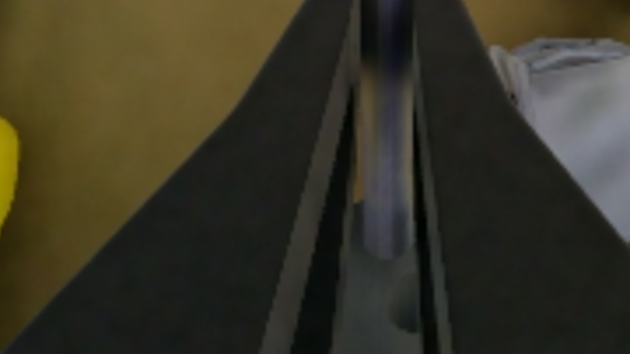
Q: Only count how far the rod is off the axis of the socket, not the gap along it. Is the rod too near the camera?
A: No
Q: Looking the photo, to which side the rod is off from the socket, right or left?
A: Left
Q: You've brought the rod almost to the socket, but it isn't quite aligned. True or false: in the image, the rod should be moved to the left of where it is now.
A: False
